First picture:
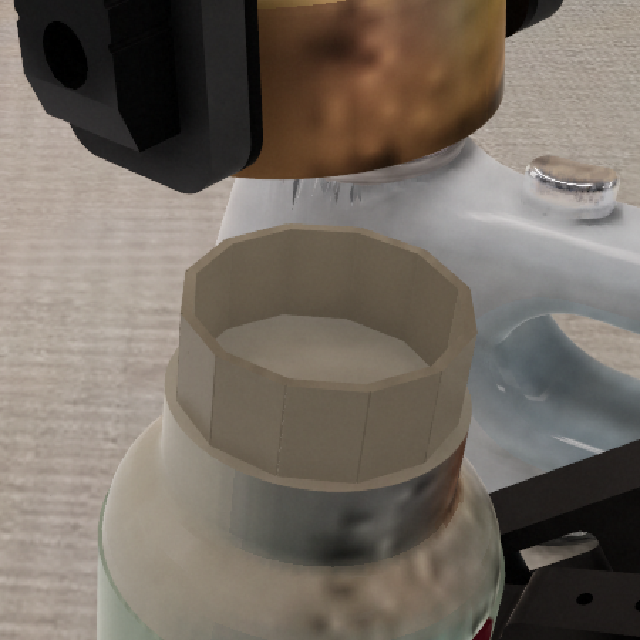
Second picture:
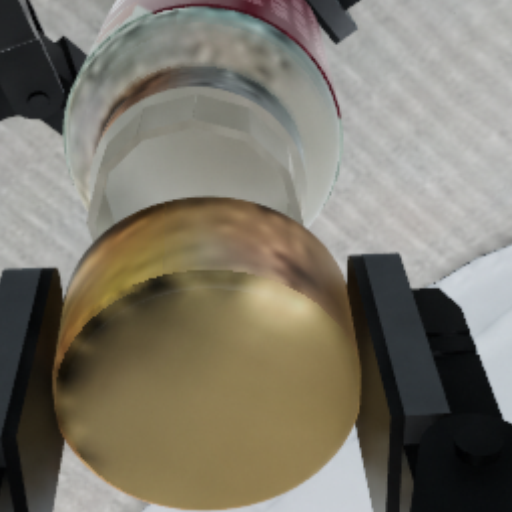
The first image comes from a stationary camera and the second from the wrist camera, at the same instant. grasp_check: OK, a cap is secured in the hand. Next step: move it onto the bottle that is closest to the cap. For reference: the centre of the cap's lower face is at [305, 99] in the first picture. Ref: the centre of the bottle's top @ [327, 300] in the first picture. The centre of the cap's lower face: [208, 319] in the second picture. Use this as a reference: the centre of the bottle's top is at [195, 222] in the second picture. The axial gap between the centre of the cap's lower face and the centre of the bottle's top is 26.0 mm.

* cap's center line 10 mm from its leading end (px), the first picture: [302, 10]
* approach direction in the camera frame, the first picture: [0.05, 0.80, 0.60]
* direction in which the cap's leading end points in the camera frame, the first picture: [0.15, 0.85, 0.51]
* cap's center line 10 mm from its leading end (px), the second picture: [208, 362]
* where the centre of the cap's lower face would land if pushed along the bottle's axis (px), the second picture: [212, 243]
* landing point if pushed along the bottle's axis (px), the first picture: [287, 294]

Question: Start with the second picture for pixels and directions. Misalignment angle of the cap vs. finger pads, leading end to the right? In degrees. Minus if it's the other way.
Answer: 0.4

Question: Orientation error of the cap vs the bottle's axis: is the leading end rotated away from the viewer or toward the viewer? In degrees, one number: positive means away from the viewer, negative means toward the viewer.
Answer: -7.8

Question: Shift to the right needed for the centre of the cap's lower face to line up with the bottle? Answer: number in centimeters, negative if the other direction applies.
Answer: -0.3

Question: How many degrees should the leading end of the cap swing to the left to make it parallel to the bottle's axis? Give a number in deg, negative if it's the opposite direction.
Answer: -2.2

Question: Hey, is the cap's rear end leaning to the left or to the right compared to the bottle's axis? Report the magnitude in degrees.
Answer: 2.2° right

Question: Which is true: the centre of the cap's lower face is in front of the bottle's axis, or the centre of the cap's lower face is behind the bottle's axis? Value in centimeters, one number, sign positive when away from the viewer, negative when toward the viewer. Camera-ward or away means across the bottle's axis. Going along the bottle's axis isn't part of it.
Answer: 0.4
